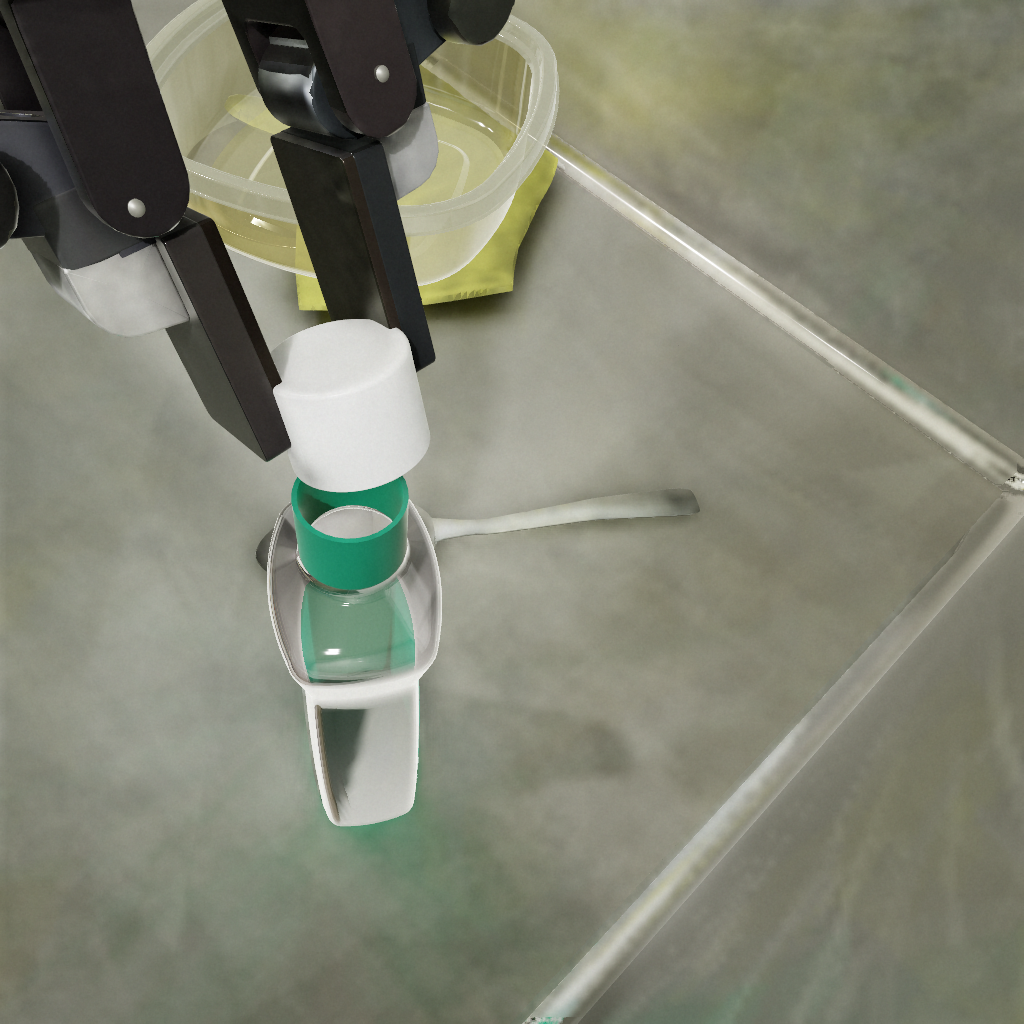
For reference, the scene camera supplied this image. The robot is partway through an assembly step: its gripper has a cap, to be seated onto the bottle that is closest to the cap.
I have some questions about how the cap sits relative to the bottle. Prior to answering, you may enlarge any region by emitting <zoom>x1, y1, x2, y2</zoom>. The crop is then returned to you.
<zoom>220, 290, 570, 640</zoom>
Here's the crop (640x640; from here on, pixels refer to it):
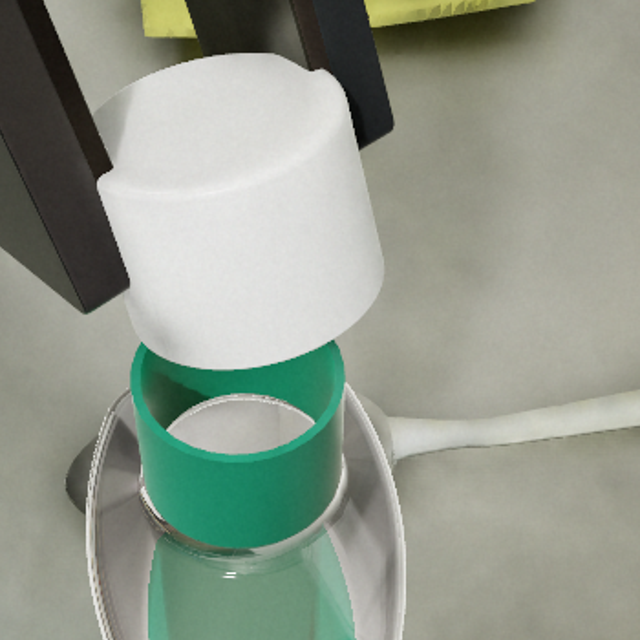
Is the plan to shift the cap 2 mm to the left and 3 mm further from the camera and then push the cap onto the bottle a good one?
No. That move goes the wrong way. Swing the cap's back end 12° to the right and 15° nearer to the camera, pivoting on its bottom. Move the cap 2 mm to the left and 3 mm nearer to the camera. Then guide it straight on.
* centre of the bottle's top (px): [238, 374]
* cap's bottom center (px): [258, 289]
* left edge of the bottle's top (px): [128, 378]
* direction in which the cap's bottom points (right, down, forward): [0.11, 0.75, 0.65]
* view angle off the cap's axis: 56°
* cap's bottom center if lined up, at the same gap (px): [235, 311]
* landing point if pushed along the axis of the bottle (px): [260, 352]
